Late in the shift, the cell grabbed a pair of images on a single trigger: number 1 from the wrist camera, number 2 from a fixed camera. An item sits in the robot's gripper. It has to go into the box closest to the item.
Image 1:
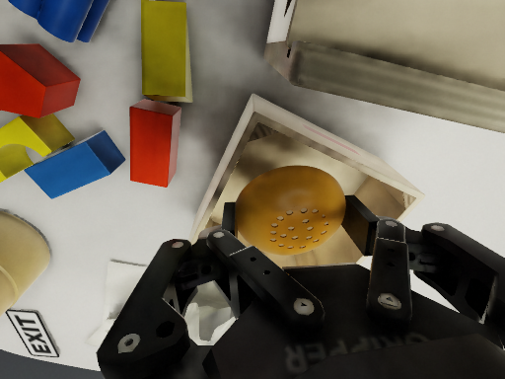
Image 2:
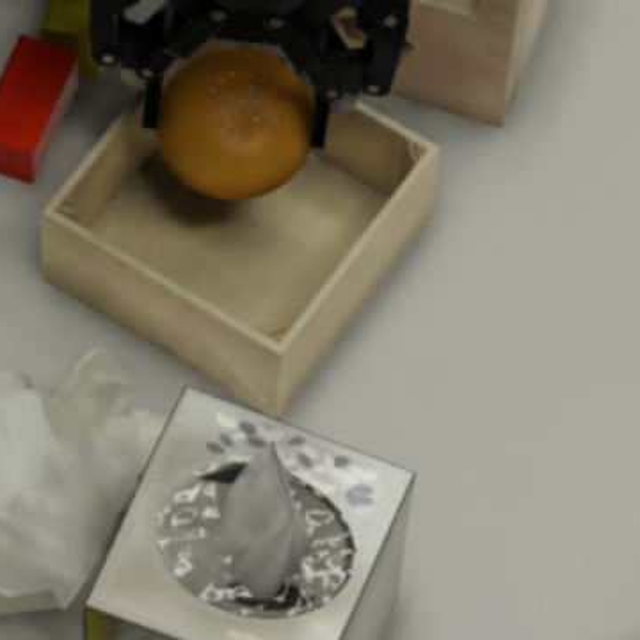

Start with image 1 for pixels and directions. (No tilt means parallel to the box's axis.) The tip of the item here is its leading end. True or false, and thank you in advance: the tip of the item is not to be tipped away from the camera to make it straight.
False

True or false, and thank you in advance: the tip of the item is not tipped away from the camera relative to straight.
True

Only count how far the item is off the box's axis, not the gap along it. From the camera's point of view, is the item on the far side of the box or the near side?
The near side
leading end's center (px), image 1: (288, 210)
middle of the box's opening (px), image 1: (295, 231)
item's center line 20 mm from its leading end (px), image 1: (294, 233)
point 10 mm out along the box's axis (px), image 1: (297, 240)
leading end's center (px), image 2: (234, 125)
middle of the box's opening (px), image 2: (242, 180)
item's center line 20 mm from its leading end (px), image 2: (236, 109)
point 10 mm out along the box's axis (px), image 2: (243, 168)
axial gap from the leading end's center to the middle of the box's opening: 7.5 mm
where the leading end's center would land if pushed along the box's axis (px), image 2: (233, 133)
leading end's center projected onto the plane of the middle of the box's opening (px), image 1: (287, 204)

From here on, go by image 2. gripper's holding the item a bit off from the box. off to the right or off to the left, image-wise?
to the left
